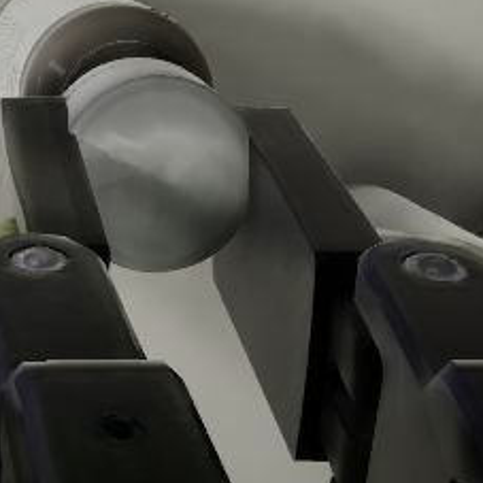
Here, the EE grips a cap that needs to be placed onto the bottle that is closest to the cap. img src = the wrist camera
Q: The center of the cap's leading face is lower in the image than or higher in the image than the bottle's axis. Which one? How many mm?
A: 3 mm lower
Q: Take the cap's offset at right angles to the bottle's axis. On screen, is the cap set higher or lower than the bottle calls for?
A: lower
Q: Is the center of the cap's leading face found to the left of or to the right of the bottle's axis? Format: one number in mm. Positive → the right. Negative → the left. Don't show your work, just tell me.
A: -1
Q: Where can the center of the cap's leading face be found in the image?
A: x=136, y=151
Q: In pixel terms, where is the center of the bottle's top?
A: x=133, y=112
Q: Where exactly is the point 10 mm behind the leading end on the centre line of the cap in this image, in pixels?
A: x=153, y=169
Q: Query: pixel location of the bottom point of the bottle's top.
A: x=132, y=181
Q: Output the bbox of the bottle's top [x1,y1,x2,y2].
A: [64, 44, 201, 180]
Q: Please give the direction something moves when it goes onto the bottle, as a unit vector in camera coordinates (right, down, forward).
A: [-0.03, -0.07, 1.00]
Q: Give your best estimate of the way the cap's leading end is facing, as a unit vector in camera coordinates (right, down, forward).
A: [-0.04, -0.10, 0.99]
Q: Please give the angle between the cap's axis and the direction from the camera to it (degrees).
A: 15
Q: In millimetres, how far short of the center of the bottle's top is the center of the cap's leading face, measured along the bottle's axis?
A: Can't tell exactly from nearly end-on: about 5 to 24 mm. A look from the side would help.
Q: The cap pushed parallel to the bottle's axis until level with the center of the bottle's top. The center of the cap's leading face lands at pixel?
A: x=125, y=140
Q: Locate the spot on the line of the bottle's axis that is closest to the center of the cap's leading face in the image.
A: x=144, y=122
